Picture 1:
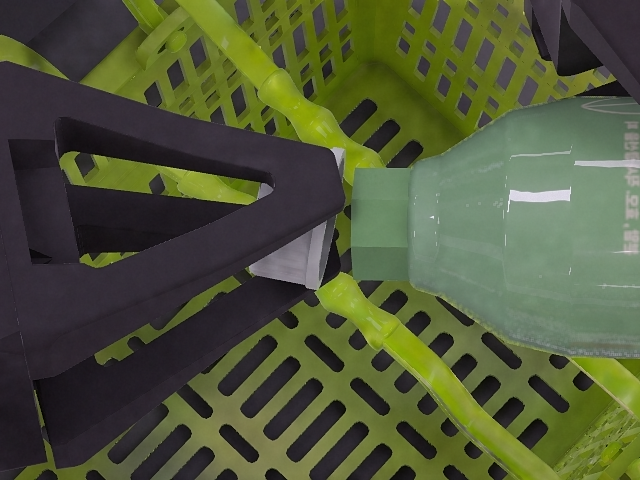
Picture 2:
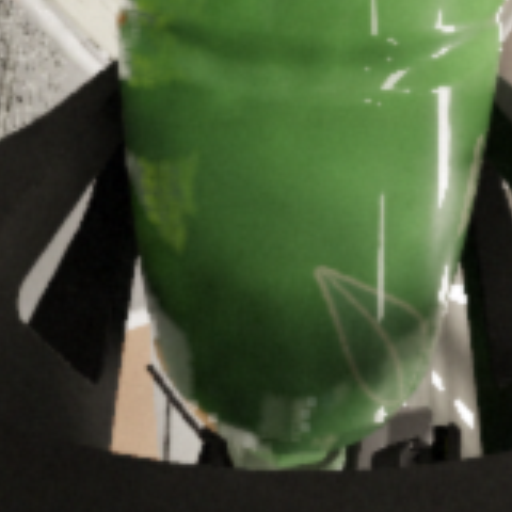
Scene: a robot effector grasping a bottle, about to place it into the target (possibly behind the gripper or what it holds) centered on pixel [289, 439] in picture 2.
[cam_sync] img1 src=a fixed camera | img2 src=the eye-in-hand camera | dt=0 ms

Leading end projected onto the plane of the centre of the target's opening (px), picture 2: [290, 439]
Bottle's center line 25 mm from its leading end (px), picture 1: [467, 225]
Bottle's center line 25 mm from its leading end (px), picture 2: [291, 381]
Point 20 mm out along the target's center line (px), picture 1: [418, 236]
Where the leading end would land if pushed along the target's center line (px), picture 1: [330, 219]
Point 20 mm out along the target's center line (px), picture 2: [284, 396]

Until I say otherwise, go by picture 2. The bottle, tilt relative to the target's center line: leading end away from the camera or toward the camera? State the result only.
Away

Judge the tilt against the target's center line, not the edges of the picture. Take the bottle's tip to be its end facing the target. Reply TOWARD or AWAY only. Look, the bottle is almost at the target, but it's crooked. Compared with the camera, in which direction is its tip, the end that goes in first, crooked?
AWAY
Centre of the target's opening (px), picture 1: [330, 219]

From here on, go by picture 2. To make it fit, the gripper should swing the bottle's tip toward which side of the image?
Right

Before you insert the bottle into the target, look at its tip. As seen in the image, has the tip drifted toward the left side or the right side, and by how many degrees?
The left side, 4 degrees
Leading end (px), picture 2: [289, 427]
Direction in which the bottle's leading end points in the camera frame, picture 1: [-0.99, -0.01, 0.10]
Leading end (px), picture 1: [355, 224]

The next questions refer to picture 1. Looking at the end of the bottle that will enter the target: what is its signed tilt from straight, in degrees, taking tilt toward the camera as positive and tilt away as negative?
-3°

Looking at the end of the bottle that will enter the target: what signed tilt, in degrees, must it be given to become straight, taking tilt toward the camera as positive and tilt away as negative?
3°
